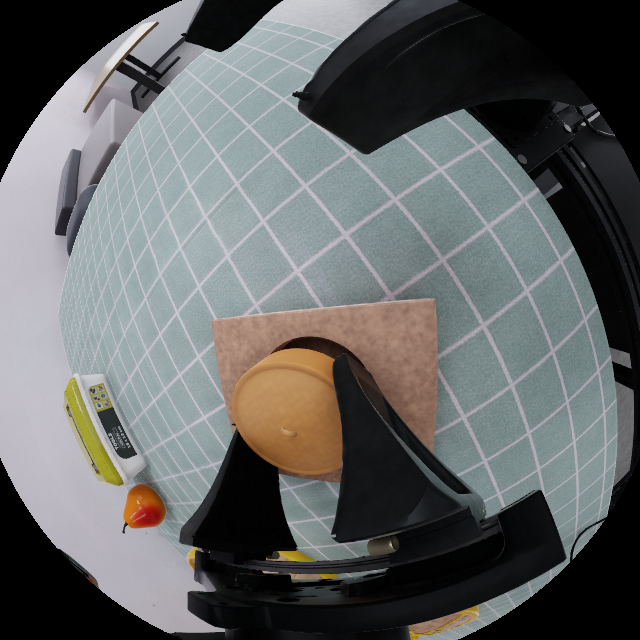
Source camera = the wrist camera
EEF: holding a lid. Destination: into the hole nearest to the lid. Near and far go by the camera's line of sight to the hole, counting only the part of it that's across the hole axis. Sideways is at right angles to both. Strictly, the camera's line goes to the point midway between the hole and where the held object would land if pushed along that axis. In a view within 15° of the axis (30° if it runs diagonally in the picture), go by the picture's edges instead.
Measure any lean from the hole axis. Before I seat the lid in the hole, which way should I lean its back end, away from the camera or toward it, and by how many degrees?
Toward the camera, by 2 degrees.
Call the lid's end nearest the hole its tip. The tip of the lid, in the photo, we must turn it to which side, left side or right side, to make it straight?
right
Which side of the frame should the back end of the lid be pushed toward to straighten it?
Left
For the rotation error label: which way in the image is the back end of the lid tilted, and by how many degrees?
Right, 6°
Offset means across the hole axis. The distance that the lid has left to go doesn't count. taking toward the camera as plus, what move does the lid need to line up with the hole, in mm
+4.2 mm
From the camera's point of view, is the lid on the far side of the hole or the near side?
The far side
